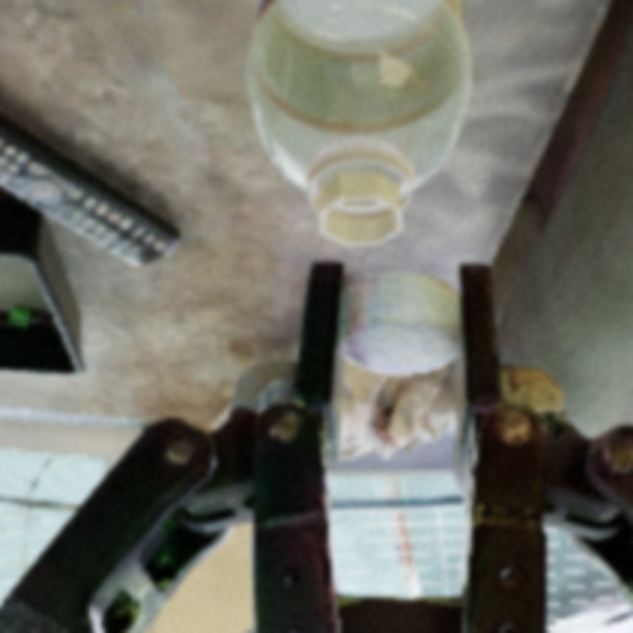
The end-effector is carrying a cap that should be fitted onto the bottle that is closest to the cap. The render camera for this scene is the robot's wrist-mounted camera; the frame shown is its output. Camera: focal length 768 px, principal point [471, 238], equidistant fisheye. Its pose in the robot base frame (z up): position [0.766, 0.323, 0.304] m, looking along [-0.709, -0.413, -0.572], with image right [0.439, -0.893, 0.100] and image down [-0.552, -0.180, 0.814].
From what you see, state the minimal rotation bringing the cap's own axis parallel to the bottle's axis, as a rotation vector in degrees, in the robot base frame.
[3, 3, 0]
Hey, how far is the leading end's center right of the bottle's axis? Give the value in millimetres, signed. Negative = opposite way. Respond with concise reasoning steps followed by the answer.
Leading end at [399, 304], bottle at [360, 222]
Gap along the axis ≈ 29.4 mm
Pushed straight on, it lands at [393, 195]
Its miss has a component of 33.6 px right
Scale that way ≈ 4.19 px/mm
Offset = 33.6 / 4.19 = 8.0 mm
So: +8.0
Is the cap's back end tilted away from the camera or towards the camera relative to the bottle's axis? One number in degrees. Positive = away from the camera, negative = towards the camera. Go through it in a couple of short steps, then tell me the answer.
If it were straight, the cap would be seen about 60° from end-on
It's seen about 61° from end-on
Its back end leans 61 - 60 = 1° away from the camera, so its leading end points towards the camera
So: +1
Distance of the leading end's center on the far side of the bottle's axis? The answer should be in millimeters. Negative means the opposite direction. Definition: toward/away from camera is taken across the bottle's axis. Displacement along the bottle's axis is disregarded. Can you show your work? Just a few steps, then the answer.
Leading end at [399, 304], bottle at [360, 222]
Gap along the axis ≈ 29.4 mm
Pushed straight on, it lands at [393, 195]
Its miss has a component of 25.6 px towards the camera
Scale that way ≈ 2.57 px/mm
Offset = 25.6 / 2.57 = 10.0 mm
So: -10.0
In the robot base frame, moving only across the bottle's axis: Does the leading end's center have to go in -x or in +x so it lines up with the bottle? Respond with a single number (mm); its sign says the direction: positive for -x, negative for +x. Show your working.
Move right ≈ -8.0 mm, along [0.37, -0.93, 0.00]
Move away from the camera ≈ 10.0 mm, along [-0.93, -0.37, 0.00]
x: -8.0 × 0.37 + 10.0 × -0.93 = -12.3 mm
So: +12.3
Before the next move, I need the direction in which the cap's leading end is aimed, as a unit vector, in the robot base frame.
[0.04, -0.05, -1.00]
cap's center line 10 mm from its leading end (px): [398, 346]
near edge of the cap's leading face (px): [399, 271]
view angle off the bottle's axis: 53 deg
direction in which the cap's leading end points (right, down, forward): [-0.04, -0.83, 0.56]
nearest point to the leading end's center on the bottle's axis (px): [363, 328]
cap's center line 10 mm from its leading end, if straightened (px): [401, 346]
